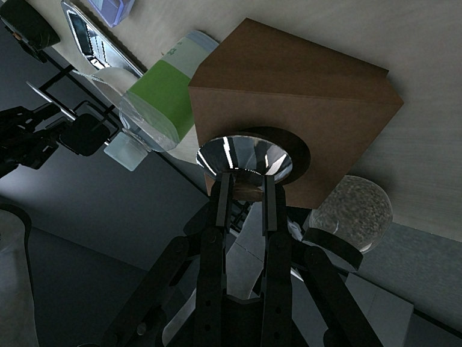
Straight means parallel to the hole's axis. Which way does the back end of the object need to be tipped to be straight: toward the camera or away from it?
The back end needs to be tipped toward the camera.
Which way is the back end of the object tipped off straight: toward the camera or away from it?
The back end is tipped away from the camera.
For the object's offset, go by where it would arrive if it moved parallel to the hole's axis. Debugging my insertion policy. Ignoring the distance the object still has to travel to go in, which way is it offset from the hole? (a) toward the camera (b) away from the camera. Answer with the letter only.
a
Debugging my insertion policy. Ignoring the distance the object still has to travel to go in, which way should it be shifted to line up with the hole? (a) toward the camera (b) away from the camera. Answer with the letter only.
b
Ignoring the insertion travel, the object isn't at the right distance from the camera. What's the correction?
Move it farther from the camera.
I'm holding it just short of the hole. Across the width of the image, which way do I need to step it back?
To the right.
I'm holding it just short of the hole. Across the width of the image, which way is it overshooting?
To the left.
